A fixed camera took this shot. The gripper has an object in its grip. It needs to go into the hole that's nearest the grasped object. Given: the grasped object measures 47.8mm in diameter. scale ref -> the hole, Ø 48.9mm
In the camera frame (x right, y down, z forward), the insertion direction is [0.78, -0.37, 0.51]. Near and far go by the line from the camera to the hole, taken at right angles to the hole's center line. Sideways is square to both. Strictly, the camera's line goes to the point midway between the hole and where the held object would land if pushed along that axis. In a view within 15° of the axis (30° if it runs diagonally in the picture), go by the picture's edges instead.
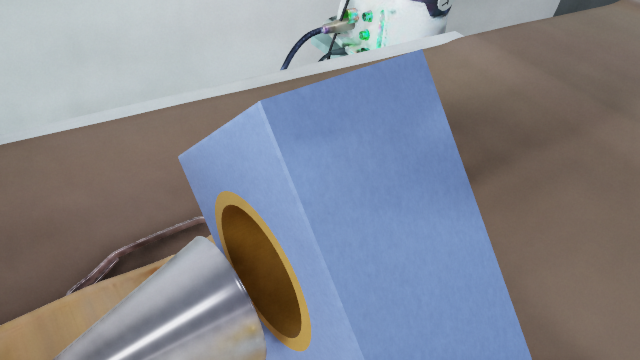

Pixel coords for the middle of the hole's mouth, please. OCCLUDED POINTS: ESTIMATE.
[257, 271]
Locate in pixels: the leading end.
[227, 299]
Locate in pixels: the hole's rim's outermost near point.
[280, 257]
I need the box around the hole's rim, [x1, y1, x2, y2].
[221, 204, 301, 338]
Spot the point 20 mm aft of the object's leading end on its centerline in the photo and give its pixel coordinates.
[171, 331]
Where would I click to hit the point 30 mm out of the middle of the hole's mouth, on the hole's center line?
[172, 319]
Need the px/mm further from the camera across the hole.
0.9
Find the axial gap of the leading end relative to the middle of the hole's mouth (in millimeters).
11
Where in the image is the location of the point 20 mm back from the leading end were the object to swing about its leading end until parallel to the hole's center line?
[171, 331]
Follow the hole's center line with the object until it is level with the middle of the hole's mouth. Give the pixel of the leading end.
[254, 283]
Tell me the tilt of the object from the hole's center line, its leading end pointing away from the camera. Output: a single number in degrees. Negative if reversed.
2
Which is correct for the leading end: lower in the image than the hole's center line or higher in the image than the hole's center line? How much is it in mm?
3 mm lower
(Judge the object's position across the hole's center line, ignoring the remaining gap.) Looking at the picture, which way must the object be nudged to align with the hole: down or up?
Up
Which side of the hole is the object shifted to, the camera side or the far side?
The far side, 10 mm.
